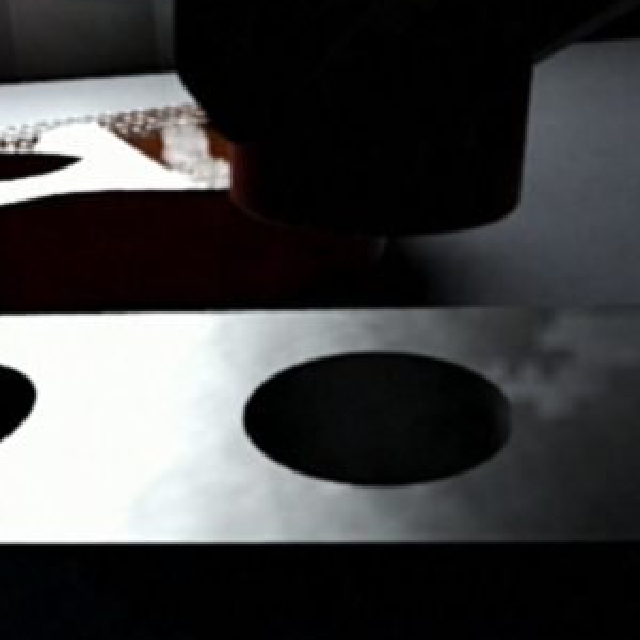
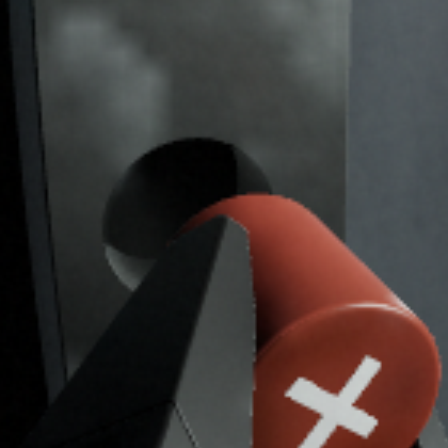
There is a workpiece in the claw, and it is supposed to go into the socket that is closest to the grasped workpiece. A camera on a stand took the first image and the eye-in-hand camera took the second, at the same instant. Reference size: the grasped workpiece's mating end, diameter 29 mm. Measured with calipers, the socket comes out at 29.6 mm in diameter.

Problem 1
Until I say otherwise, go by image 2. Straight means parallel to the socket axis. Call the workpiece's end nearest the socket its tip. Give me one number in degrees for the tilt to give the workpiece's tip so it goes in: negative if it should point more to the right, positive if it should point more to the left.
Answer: -2°
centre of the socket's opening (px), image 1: (376, 409)
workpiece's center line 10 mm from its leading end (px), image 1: (376, 100)
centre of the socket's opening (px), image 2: (190, 224)
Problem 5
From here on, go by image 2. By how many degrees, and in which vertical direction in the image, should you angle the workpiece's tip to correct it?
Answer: 3° down
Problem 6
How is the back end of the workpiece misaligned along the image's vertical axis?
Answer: Tilted down
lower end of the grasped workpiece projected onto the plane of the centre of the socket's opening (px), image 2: (194, 222)
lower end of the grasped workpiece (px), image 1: (372, 200)
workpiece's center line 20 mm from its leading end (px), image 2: (300, 357)
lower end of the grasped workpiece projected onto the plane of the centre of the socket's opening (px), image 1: (373, 406)
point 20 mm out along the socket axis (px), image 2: (229, 275)
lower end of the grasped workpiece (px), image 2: (242, 284)
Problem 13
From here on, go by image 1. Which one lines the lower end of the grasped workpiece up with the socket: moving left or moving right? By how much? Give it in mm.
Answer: right, 0.3 mm
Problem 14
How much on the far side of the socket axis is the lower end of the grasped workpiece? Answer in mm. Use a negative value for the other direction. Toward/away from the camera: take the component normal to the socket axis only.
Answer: 0.6
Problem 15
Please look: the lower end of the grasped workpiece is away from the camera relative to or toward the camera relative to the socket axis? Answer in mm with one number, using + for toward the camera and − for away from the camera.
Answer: -0.6
